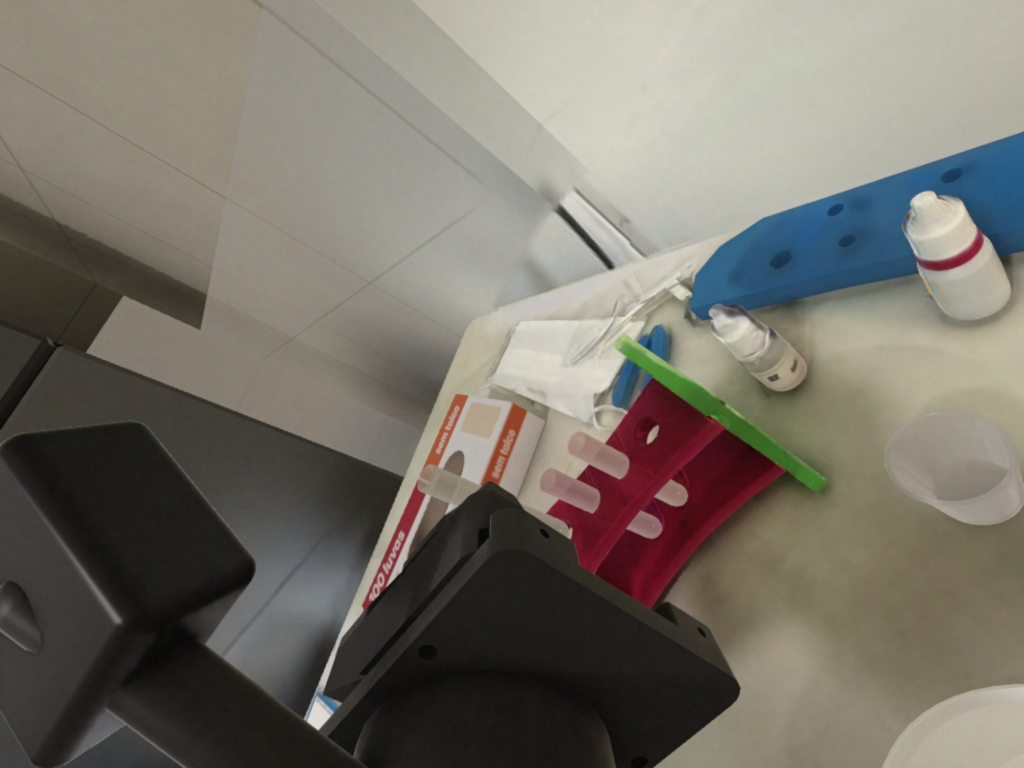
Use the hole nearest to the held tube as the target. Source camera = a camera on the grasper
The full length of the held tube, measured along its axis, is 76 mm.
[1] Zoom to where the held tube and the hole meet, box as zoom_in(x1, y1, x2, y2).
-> zoom_in(530, 490, 630, 590)
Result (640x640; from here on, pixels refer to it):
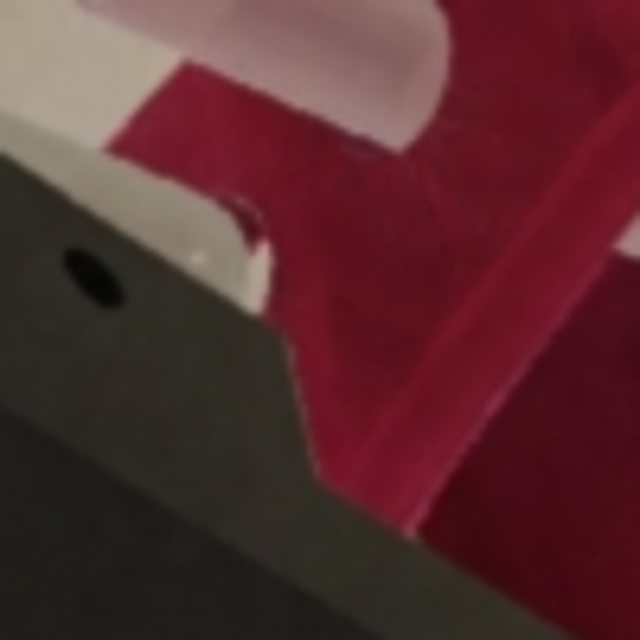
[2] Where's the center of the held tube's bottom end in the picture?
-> (227, 292)
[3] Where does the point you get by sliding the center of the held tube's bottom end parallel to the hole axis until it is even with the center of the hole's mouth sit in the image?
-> (250, 301)
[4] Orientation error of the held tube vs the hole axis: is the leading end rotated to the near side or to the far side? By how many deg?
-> 0.7° to the near side
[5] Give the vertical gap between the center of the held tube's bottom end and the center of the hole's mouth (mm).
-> 2.4
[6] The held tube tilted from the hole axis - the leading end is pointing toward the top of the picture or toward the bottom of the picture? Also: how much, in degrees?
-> 0.7° down
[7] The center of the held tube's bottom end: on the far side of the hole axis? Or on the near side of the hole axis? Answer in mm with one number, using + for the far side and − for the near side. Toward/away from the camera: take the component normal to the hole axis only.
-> -5.7
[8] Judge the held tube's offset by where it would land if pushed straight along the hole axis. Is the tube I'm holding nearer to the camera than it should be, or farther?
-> It's nearer than it should be.
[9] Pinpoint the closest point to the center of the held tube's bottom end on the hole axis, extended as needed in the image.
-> (178, 269)
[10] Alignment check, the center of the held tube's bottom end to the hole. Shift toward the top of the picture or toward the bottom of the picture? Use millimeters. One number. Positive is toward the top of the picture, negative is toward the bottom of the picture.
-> 0.3
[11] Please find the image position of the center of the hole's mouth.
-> (201, 278)
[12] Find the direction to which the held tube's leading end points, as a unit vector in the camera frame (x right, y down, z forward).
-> [0.76, 0.44, 0.48]
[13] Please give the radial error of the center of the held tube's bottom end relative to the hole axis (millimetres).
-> 5.7
